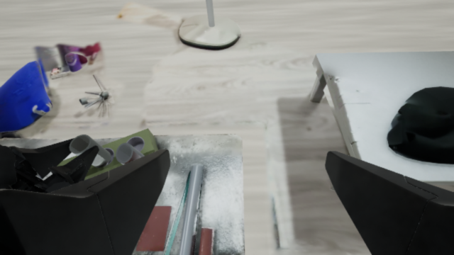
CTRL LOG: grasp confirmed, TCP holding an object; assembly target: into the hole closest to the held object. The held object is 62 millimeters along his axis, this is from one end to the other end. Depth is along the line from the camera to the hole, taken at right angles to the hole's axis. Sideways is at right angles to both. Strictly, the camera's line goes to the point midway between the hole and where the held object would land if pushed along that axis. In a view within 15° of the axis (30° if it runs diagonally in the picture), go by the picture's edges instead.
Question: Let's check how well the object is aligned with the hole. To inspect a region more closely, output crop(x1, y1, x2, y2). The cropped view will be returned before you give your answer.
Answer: crop(30, 110, 130, 210)
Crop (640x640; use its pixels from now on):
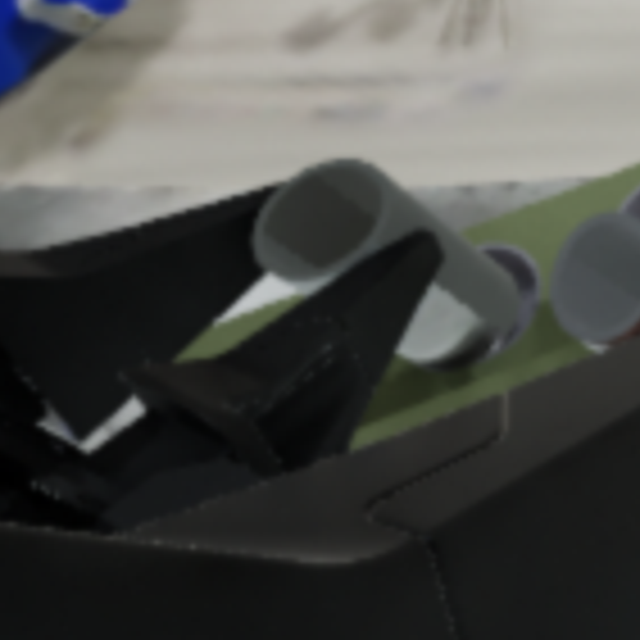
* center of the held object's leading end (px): (461, 316)
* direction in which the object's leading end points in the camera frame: [0.01, 0.53, 0.85]
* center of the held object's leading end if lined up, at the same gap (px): (457, 289)
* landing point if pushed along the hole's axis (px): (481, 328)
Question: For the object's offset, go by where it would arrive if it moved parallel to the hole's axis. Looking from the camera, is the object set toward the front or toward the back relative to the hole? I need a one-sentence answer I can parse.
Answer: It is set toward the front.
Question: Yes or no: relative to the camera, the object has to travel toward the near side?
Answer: No
